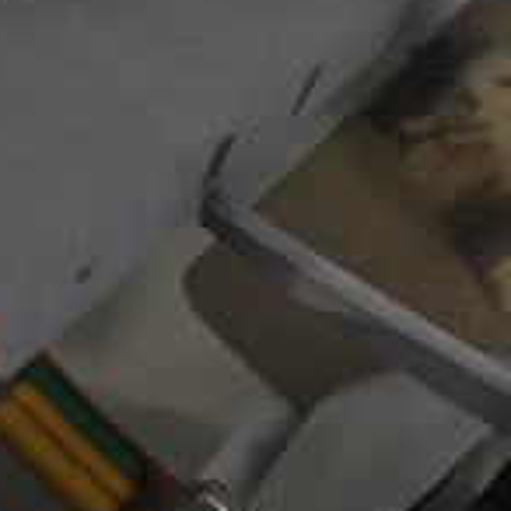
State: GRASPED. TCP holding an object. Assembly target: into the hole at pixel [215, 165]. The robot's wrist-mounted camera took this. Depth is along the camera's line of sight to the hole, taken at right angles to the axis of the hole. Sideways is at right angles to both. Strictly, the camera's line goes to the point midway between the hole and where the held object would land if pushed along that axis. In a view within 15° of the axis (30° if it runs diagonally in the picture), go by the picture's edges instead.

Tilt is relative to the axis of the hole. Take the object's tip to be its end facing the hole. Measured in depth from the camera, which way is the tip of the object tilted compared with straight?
Away from the camera

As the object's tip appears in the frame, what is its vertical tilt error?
Tip tilted down

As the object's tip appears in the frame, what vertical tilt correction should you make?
Tip tilted up

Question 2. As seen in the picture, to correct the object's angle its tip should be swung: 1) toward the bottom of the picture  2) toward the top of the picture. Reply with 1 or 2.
2

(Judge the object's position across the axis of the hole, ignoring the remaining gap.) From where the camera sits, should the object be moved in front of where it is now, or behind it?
in front

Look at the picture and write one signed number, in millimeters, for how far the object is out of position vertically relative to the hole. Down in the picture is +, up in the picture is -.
+4.7 mm

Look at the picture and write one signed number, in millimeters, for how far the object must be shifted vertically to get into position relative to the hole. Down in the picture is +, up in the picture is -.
-4.7 mm

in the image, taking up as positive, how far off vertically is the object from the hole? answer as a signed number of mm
-4.7 mm
